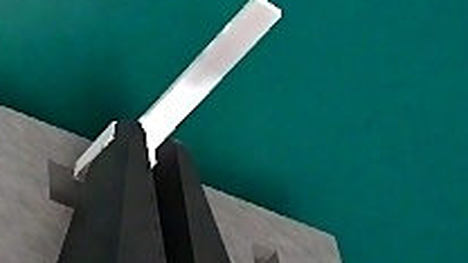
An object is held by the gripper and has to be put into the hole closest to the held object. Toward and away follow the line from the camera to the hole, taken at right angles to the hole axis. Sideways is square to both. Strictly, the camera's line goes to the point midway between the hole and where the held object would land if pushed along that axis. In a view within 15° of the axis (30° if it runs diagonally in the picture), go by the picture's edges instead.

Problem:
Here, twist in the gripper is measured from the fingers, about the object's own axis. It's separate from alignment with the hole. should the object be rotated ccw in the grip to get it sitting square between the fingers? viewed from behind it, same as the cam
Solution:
yes
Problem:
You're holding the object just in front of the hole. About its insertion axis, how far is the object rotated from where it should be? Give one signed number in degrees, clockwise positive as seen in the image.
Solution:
+12°
